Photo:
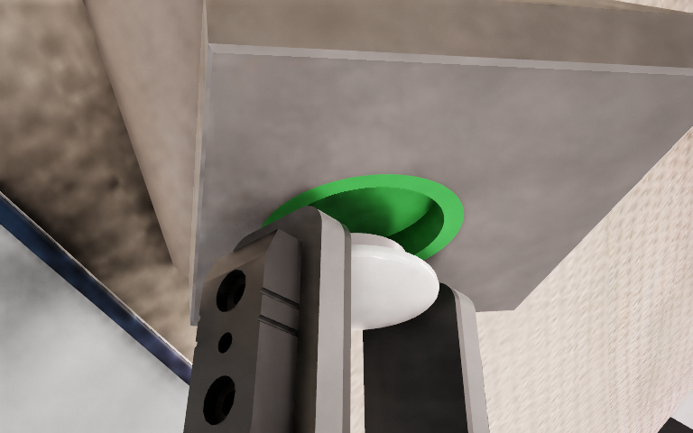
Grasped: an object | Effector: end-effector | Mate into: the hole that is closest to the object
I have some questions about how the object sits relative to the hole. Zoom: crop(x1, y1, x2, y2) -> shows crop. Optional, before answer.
crop(170, 70, 490, 390)
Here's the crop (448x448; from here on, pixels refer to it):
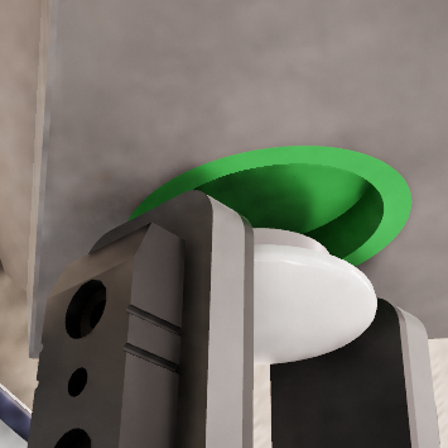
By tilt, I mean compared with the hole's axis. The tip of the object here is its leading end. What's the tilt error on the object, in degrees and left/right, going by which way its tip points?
7° right
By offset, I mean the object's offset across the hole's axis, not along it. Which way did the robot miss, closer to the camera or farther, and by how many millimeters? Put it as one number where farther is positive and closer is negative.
+1.3 mm
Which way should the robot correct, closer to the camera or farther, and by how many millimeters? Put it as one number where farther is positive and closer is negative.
-1.3 mm
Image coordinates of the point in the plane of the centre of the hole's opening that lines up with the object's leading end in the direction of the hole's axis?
[253, 237]
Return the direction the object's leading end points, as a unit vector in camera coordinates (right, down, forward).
[-0.01, -0.84, 0.55]
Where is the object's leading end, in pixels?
[258, 267]
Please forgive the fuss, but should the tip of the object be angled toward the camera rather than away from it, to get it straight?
Yes
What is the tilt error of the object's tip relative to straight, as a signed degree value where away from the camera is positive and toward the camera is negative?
+3°
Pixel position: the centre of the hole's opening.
[268, 230]
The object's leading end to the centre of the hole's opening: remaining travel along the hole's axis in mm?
4.4 mm
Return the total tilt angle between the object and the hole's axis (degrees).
8
